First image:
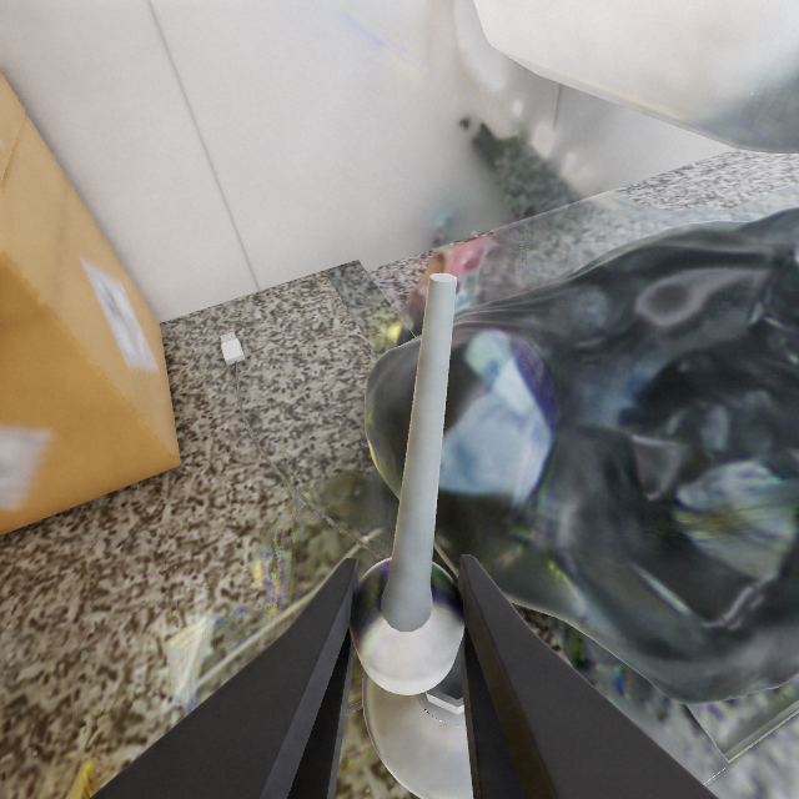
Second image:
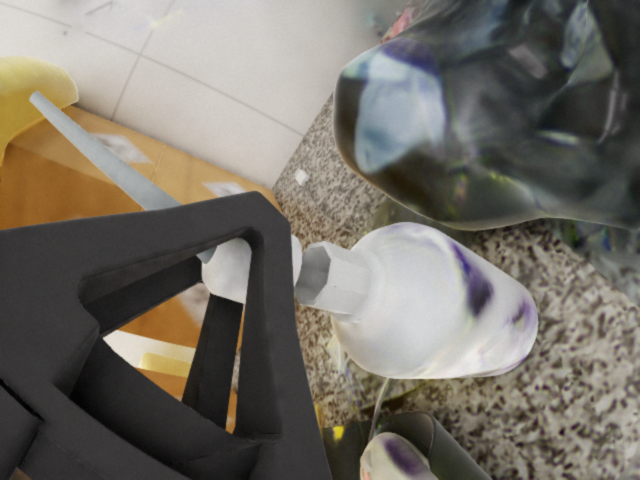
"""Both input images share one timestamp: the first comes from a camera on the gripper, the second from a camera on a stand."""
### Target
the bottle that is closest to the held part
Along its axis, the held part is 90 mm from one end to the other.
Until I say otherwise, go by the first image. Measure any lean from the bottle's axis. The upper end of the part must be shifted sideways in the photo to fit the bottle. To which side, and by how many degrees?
Left, 3.9°

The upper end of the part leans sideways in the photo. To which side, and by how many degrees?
Right, 3.9°

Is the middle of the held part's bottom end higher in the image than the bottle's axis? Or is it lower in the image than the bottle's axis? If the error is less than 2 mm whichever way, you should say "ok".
higher

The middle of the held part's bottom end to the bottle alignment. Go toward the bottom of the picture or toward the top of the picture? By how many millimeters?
4.4 mm down

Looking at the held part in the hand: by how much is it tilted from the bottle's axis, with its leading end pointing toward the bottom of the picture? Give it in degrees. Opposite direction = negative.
0.7

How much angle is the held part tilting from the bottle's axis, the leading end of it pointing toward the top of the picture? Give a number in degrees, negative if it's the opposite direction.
-0.7
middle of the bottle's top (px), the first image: [454, 658]
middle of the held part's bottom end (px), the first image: [407, 634]
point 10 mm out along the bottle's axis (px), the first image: [454, 649]
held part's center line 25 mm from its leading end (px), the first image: [406, 601]
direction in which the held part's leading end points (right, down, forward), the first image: [0.01, 0.66, 0.75]
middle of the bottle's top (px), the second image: [311, 273]
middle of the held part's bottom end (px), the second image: [276, 271]
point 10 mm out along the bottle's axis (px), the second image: [282, 263]
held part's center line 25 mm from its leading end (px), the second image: [204, 243]
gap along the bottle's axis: 4.9 mm
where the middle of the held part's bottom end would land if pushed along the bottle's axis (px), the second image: [289, 275]
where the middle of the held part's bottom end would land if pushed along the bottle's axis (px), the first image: [408, 639]

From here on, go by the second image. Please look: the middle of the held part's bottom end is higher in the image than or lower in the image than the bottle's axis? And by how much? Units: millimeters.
2.7 mm lower

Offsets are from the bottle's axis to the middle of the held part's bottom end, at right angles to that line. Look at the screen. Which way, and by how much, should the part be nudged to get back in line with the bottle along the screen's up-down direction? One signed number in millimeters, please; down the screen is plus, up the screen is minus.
-2.7 mm

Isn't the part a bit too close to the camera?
No

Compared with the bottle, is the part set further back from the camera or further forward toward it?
Further back
